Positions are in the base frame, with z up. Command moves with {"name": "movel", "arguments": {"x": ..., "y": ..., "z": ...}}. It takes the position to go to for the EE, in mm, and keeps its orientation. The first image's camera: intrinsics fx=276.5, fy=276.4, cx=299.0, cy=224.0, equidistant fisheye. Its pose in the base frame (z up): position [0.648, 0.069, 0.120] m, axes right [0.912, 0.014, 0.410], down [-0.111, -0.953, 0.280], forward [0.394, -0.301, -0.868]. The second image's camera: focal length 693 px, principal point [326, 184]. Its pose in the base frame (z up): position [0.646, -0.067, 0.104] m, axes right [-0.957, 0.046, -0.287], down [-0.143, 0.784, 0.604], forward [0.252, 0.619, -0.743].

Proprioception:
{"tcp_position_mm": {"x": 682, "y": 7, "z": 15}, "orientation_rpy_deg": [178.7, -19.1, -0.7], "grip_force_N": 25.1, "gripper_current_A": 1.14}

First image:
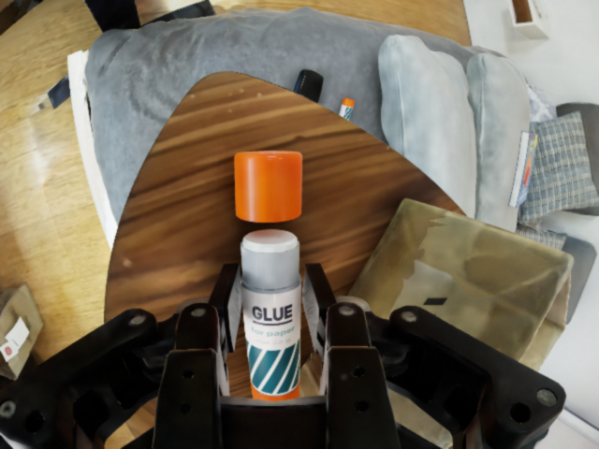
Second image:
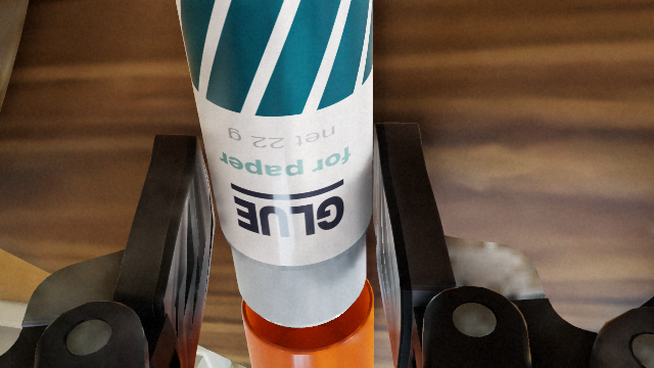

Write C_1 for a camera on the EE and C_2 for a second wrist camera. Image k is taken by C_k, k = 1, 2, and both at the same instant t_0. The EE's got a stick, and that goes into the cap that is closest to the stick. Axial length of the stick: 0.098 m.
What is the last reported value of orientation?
[178.7, -19.1, -0.7]
